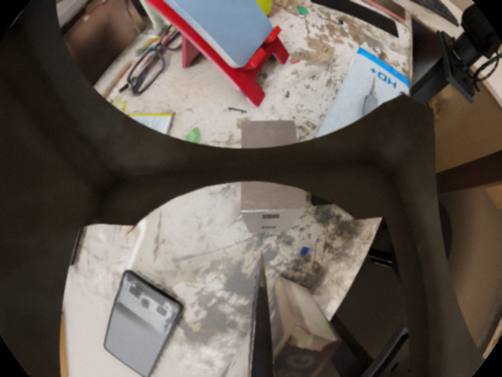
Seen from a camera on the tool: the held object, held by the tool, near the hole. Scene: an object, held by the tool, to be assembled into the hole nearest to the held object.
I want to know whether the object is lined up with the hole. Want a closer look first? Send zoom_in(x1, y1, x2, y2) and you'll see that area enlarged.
zoom_in(190, 210, 320, 340)
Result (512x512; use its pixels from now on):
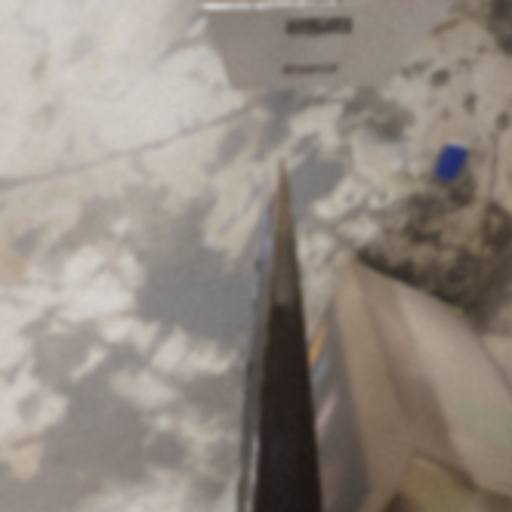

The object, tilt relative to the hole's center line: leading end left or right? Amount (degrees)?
0°

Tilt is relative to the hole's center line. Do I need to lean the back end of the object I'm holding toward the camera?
No.

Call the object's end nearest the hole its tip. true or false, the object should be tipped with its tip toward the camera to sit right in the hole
true

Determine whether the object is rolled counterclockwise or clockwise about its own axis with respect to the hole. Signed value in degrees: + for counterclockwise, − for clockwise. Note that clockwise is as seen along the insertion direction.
-16

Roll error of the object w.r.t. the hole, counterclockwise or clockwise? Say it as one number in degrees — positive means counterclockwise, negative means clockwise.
-16

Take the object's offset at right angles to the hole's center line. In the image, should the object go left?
No

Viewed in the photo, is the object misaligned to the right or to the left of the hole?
Left
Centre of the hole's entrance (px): (320, 27)
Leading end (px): (273, 164)
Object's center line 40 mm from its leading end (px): (278, 479)
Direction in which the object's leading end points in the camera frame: [-0.01, -0.87, 0.50]
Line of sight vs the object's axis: 78°
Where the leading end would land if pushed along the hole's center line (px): (270, 28)
